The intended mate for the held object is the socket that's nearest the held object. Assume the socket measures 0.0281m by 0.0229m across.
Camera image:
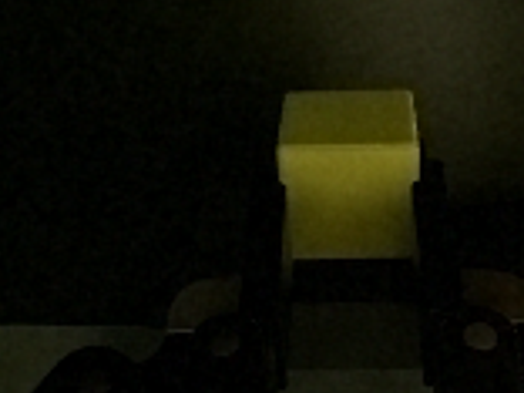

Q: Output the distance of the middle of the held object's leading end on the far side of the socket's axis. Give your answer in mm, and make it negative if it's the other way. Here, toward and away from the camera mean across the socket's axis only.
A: -8.0
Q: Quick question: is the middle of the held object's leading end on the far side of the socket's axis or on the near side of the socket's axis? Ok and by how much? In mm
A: 8.0 mm to the near side
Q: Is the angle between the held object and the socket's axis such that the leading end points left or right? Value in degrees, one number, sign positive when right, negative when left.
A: 0
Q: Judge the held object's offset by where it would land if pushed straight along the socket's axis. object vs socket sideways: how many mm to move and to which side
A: 2.4 mm, left
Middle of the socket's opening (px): [341, 222]
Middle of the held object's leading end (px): [352, 226]
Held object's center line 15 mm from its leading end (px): [349, 169]
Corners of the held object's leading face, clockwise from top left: [292, 196], [412, 193], [418, 260], [285, 262]
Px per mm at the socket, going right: 4.4
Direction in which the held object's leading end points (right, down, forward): [0.04, 0.89, 0.44]
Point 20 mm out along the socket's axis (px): [337, 155]
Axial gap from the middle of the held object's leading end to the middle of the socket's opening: 6.7 mm
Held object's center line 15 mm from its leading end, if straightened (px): [349, 173]
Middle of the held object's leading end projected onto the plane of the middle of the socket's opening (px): [353, 248]
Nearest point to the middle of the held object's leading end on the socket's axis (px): [339, 200]
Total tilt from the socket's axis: 6 deg
